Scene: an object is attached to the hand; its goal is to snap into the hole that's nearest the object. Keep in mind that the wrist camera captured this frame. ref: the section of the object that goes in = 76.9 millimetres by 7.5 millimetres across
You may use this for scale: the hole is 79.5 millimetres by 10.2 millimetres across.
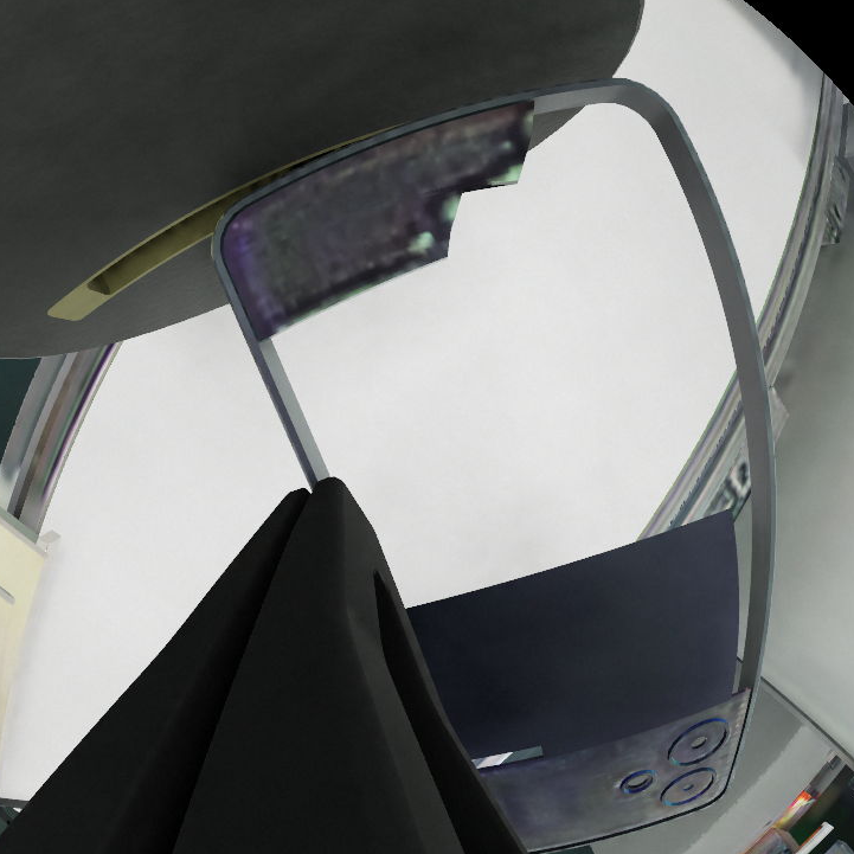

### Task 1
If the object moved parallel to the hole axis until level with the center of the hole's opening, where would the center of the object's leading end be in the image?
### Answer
[415, 101]
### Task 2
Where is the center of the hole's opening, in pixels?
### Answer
[299, 176]
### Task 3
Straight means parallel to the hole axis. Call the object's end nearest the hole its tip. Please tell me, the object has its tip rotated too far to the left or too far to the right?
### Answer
Too far to the right.
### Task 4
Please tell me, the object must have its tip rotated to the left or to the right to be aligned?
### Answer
To the left.
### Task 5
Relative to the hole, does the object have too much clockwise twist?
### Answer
No.
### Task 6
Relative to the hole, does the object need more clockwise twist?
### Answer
Yes.
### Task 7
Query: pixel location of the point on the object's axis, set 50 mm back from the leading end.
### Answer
[558, 430]
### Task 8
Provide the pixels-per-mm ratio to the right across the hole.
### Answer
5.9
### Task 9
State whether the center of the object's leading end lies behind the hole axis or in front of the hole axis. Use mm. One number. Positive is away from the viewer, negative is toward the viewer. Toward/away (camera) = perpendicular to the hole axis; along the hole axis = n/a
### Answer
-6.3
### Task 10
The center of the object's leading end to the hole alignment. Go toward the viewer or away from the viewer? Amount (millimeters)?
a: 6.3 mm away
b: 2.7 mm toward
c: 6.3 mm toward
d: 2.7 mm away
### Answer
a
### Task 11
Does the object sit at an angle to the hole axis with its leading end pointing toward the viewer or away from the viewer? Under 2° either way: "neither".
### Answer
neither
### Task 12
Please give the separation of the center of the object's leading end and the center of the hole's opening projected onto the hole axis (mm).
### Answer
4.4 mm
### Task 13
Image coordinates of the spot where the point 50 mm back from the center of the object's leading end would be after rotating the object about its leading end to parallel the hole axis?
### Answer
[573, 423]
